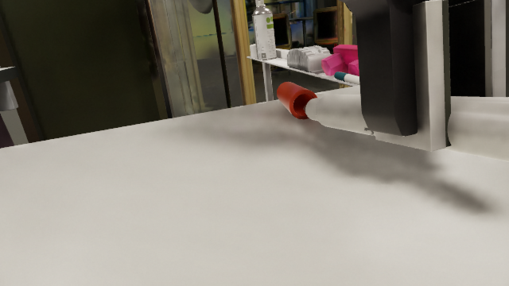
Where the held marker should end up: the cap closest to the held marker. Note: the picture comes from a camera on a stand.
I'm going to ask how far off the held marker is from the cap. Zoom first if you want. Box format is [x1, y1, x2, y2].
[250, 60, 350, 160]
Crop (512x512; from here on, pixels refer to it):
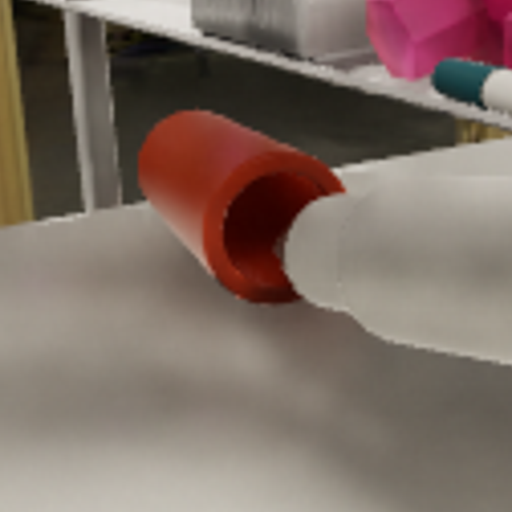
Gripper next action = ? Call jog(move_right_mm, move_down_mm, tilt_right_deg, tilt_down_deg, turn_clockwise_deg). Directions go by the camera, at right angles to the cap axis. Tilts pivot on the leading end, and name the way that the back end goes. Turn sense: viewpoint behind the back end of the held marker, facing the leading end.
jog(0.2, -1.5, -9, 10, 0)
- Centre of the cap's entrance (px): x=279, y=230
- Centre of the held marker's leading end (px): x=278, y=245
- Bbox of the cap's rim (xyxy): [224, 173, 334, 285]
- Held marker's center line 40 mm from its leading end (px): x=495, y=268
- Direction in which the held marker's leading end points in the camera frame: [-0.31, -0.15, 0.94]
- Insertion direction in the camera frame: [-0.17, -0.33, 0.93]
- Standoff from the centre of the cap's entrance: 0.3 mm
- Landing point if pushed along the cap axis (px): x=277, y=244
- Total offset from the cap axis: 1.5 mm
